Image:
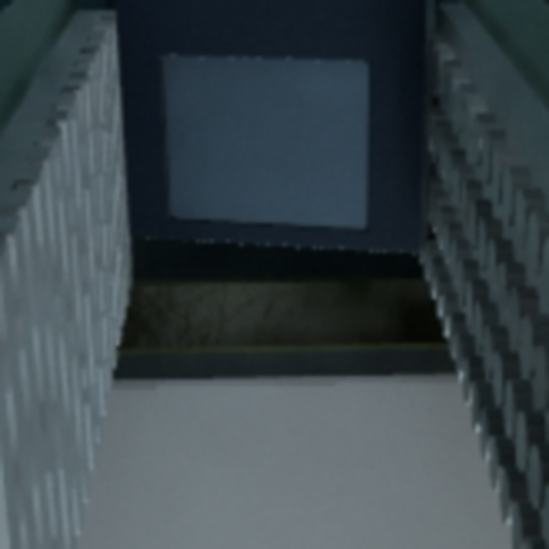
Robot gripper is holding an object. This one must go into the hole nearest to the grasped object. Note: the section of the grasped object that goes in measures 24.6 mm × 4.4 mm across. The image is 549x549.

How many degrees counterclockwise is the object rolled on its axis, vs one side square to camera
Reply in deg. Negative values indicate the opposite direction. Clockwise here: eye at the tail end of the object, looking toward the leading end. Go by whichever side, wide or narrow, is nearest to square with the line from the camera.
-14
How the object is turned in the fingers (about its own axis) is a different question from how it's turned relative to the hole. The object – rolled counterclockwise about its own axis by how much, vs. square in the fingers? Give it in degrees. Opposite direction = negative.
-15
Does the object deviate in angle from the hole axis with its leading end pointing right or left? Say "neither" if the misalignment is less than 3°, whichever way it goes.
neither
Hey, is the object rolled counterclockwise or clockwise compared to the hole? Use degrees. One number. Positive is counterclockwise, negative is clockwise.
-15
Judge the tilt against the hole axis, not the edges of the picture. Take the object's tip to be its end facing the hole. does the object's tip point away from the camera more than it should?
no
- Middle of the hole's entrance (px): (282,313)
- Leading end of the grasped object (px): (273,236)
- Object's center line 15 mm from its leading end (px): (269,46)
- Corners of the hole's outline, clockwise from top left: (105,285), (455,279), (469,342), (97,349)
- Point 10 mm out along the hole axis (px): (281,206)
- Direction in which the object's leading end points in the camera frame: [0.02, 0.90, 0.44]
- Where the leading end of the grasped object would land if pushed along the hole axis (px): (274,315)
